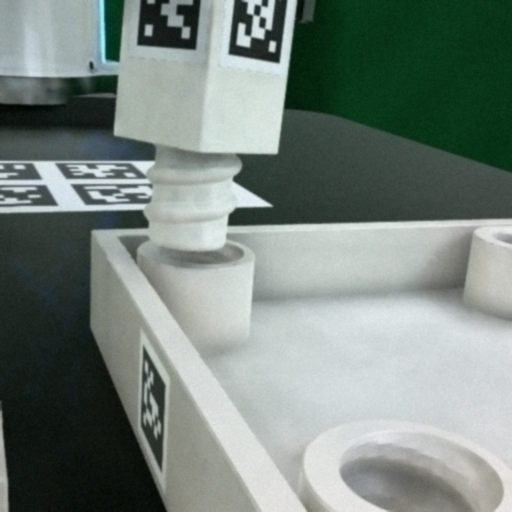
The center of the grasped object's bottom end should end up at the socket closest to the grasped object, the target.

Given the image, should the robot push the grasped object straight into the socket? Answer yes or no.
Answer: No. Tilt the grasped object's tail end 3 degrees left and 5 degrees toward the camera, pivoting on its lower end. Shift the grasped object 4 mm right and 11 mm away from the camera. Then guide it straight in.
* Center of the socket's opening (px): (201,251)
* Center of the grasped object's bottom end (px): (186,243)
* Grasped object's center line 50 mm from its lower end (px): (206,46)
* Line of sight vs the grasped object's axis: 78 degrees
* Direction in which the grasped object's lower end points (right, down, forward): [-0.12, 0.97, 0.21]
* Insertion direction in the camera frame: [-0.07, 0.95, 0.29]
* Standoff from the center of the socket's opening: 5 mm
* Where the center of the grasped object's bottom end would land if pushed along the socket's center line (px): (185,262)
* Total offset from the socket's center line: 11 mm
